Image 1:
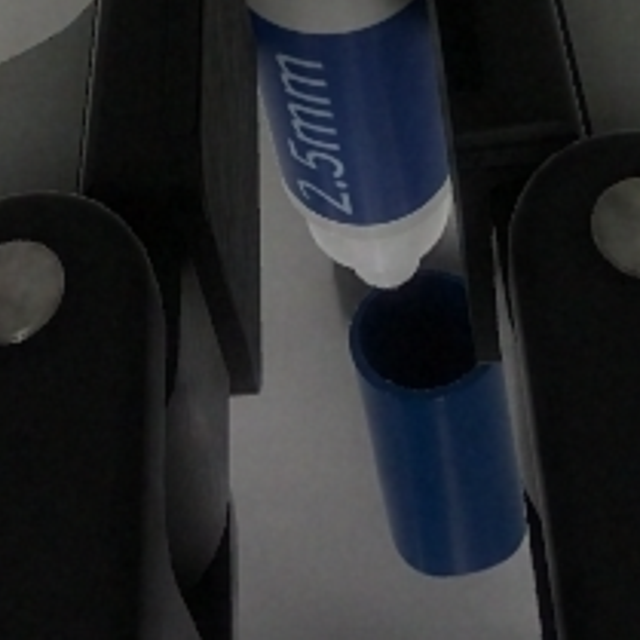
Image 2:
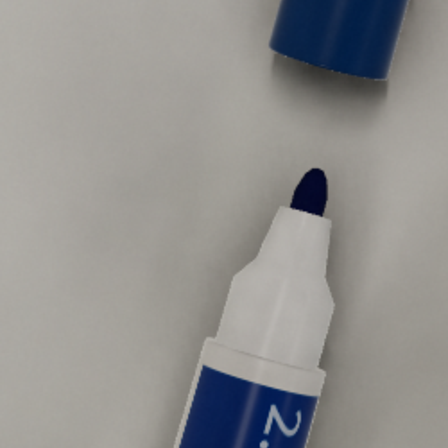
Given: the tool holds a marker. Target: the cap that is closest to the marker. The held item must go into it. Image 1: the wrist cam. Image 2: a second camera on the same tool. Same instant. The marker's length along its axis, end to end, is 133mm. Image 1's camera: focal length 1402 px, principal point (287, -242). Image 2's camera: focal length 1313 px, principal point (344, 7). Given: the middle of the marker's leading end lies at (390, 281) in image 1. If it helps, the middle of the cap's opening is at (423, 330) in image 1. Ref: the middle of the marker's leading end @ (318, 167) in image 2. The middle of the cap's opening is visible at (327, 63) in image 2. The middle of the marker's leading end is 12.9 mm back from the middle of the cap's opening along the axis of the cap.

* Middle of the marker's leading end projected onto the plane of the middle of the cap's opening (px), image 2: (344, 71)
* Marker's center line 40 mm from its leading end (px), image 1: (351, 54)
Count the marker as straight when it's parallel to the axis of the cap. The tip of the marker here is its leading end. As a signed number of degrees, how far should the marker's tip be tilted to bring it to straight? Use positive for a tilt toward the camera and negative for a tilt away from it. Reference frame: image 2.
+14°
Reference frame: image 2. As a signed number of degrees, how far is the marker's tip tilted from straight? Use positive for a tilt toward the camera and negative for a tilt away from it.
-14°
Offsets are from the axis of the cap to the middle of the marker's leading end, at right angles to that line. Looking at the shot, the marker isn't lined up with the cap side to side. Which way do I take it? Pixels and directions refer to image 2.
Left
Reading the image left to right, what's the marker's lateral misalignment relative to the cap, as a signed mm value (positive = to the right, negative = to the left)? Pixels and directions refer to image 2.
+2.4 mm
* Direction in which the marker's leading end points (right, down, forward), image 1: [0.13, 0.71, 0.69]
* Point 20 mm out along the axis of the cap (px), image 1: (400, 199)
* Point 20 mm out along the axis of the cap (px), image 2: (287, 210)
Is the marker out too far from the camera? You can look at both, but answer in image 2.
No
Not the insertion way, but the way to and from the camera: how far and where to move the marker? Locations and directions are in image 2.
3.6 mm farther from the camera
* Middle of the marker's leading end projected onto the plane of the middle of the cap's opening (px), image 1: (406, 364)
